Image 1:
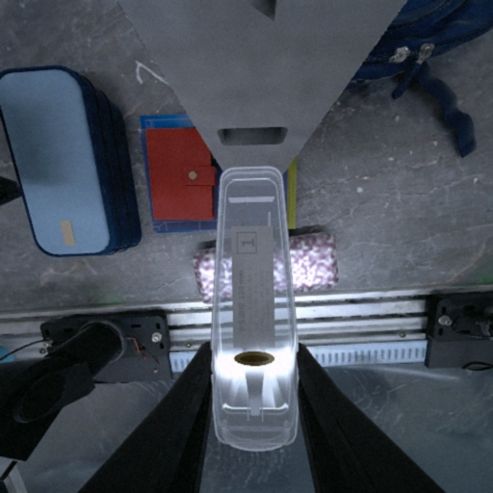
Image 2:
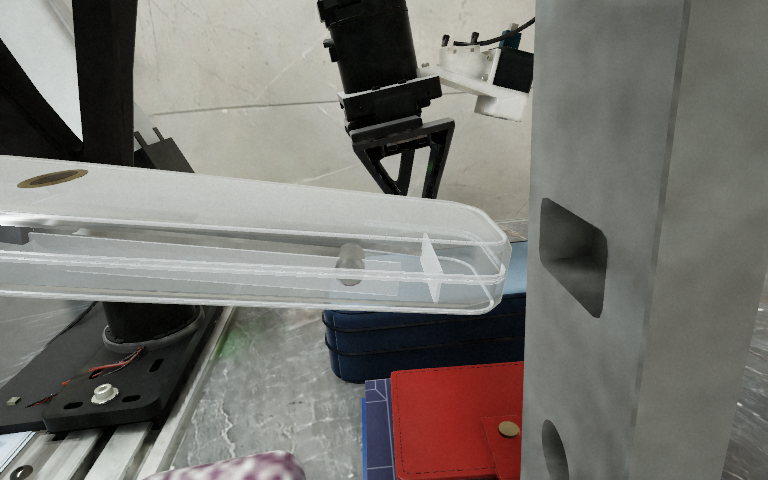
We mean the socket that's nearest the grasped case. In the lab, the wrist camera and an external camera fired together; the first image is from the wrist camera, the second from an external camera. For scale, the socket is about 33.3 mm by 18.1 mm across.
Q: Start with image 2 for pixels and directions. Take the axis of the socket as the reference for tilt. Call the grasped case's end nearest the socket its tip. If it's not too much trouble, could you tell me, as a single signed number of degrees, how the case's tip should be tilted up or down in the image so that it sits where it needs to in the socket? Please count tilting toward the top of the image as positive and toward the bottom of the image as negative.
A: +9°
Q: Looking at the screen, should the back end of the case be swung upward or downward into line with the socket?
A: downward
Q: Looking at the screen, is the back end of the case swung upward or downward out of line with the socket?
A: upward
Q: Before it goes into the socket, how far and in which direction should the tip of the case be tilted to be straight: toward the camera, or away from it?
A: 5° toward the camera
